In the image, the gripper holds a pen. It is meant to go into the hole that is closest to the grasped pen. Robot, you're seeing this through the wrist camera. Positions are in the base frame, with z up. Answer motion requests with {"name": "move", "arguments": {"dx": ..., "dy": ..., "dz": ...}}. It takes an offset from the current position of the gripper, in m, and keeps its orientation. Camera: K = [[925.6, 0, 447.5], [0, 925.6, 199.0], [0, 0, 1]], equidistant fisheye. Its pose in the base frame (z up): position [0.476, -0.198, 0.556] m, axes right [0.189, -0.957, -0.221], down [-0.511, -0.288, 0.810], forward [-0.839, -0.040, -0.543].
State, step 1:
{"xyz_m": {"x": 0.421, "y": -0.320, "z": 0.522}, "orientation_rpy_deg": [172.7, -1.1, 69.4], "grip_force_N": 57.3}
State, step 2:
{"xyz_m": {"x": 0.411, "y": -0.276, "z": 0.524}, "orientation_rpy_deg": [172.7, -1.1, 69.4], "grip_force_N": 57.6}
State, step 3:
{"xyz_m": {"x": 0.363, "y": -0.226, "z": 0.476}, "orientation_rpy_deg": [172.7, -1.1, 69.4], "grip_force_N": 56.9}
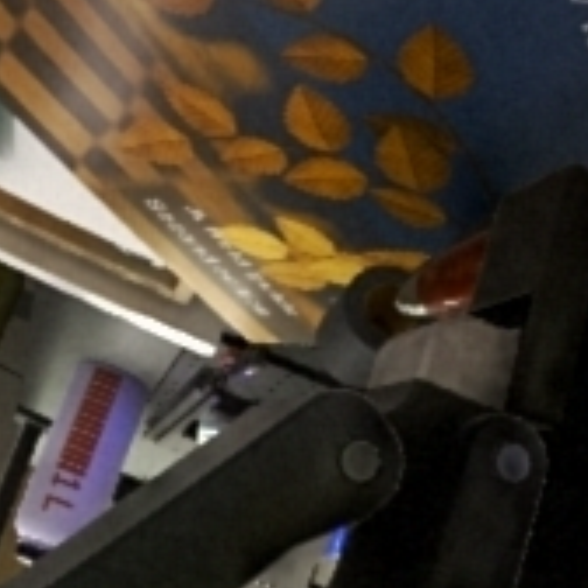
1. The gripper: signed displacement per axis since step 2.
{"x": -0.048, "y": 0.050, "z": -0.048}

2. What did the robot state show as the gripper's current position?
{"x": 0.363, "y": -0.226, "z": 0.476}

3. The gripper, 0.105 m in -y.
{"name": "move", "arguments": {"dx": 0.000, "dy": -0.105, "dz": 0.000}}
